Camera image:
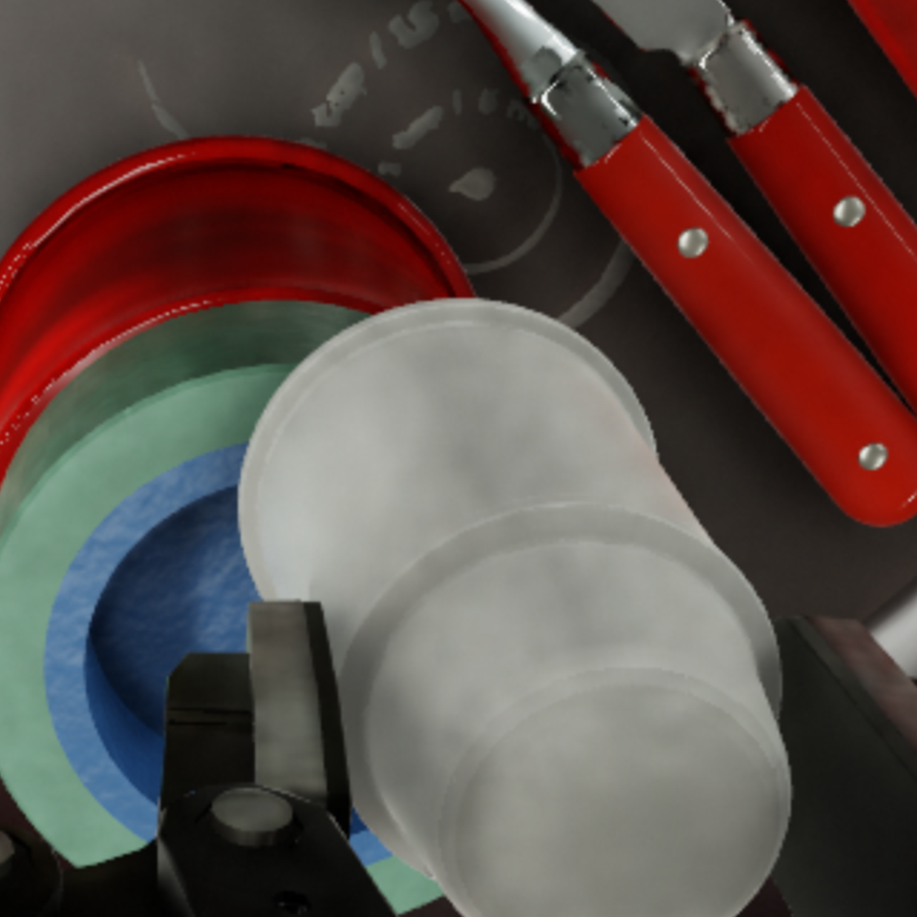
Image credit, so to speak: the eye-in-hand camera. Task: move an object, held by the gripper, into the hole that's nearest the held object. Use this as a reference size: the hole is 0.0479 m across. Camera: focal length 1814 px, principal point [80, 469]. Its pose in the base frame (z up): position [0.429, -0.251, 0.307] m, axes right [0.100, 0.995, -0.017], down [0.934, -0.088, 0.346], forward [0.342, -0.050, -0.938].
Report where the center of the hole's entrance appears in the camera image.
[288, 668]

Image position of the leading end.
[445, 498]

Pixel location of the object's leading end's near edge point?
[388, 308]

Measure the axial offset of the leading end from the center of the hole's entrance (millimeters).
1 mm

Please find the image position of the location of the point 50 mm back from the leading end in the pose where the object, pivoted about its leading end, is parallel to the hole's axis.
[544, 707]

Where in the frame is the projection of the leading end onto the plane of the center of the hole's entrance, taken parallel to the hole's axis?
[443, 494]

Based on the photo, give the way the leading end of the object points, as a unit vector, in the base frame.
[0.00, -0.01, -1.00]

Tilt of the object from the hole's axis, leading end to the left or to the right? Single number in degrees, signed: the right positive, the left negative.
-1

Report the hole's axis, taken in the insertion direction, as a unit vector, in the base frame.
[0.00, 0.00, -1.00]

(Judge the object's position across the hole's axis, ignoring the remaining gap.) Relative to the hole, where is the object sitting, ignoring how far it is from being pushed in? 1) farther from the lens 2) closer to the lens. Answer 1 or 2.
2

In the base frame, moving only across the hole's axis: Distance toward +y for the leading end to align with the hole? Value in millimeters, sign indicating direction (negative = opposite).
-19
